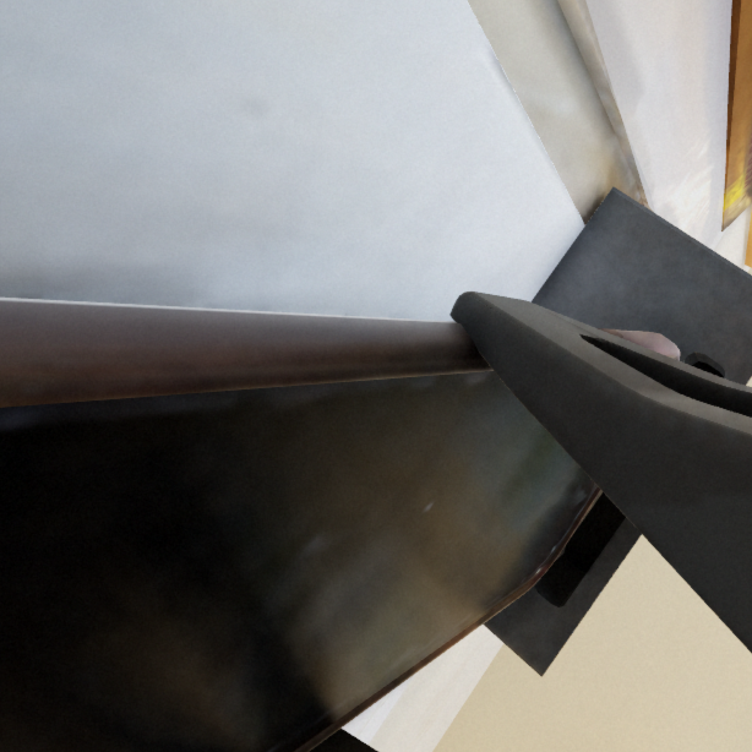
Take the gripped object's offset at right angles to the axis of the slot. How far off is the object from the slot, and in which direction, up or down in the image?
5 mm up

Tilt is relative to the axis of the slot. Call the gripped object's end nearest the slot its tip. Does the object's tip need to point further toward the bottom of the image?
Yes

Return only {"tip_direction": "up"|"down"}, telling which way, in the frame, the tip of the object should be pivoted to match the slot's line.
{"tip_direction": "down"}

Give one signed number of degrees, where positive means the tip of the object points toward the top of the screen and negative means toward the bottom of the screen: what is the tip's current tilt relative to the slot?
5.7

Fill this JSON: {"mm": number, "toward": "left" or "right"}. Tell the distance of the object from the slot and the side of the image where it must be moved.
{"mm": 6, "toward": "right"}

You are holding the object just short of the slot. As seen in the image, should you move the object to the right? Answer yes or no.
Yes

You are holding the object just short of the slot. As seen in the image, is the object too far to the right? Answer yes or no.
No

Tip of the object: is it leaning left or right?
Right.
